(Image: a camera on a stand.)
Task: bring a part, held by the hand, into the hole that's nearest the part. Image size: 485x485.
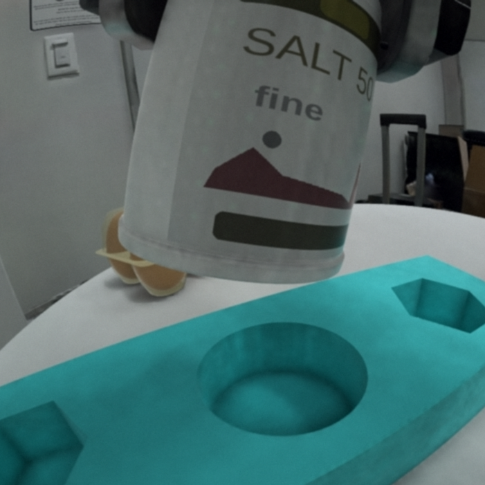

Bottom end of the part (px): (231, 237)
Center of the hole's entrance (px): (281, 367)
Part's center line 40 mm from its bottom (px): (263, 47)
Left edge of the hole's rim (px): (196, 372)
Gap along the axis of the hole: 36 mm
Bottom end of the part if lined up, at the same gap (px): (275, 231)
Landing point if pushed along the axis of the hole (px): (248, 375)

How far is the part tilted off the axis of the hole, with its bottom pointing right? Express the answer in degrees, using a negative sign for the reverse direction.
-15

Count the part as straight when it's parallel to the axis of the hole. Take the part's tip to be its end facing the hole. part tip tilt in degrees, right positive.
-15

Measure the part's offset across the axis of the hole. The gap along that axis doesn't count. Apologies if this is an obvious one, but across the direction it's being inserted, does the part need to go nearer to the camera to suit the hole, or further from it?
further

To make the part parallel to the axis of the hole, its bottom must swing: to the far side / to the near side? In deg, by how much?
0 degrees

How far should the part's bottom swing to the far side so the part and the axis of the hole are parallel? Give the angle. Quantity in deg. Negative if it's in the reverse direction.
0
